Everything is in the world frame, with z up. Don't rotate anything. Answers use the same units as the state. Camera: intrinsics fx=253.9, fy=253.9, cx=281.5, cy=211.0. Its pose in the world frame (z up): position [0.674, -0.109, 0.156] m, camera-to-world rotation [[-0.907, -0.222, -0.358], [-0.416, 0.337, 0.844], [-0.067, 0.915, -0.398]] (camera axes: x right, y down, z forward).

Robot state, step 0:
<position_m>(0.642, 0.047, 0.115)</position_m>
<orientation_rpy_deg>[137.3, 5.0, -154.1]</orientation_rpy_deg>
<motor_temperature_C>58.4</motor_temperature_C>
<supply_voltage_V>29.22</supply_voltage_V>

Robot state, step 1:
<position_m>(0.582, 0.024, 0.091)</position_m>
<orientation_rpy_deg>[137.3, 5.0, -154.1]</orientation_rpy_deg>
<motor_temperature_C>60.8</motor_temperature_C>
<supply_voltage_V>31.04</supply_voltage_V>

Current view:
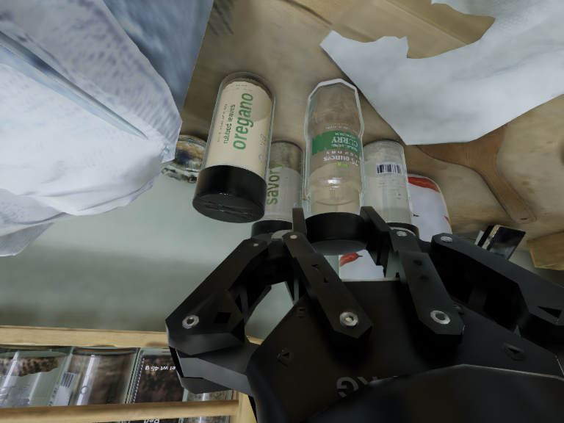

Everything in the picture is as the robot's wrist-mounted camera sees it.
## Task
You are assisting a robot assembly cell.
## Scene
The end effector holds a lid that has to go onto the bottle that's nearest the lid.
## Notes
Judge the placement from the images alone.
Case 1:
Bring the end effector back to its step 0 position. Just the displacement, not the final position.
(0.060, 0.023, 0.024)
